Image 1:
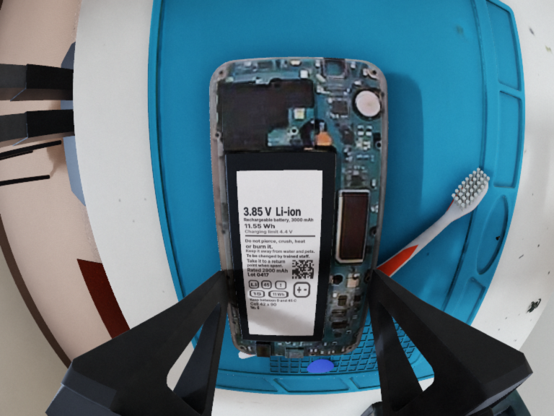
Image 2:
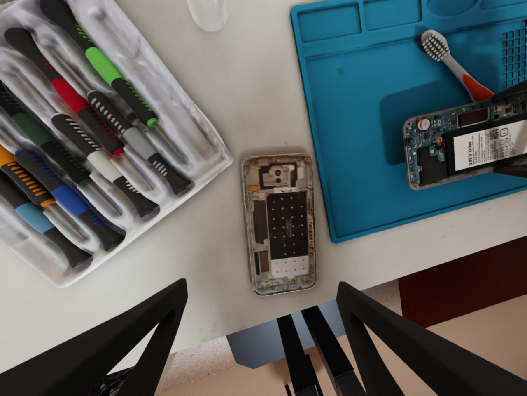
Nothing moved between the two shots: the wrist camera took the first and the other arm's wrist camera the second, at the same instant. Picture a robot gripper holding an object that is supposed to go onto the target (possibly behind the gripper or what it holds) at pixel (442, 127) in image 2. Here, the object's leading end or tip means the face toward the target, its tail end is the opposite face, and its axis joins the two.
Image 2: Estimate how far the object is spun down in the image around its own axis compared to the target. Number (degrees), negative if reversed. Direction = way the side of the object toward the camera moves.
0.6
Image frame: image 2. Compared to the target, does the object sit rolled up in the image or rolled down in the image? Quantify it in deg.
down, 0.6°
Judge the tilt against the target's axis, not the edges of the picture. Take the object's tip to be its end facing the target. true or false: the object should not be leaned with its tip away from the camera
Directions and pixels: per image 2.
true
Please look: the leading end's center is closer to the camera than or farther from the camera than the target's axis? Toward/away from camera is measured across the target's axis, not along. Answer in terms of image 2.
farther
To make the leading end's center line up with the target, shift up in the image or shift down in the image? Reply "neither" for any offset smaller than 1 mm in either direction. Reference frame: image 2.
up
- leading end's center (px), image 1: [299, 237]
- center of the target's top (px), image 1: [334, 211]
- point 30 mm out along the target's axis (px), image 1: [346, 236]
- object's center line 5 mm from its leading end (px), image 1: [300, 241]
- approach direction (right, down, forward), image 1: [0.06, -0.31, 0.95]
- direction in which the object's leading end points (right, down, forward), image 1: [0.06, -0.26, 0.96]
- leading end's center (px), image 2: [474, 140]
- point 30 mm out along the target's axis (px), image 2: [478, 119]
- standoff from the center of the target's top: 25 mm
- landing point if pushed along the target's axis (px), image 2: [445, 144]
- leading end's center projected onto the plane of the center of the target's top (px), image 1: [298, 216]
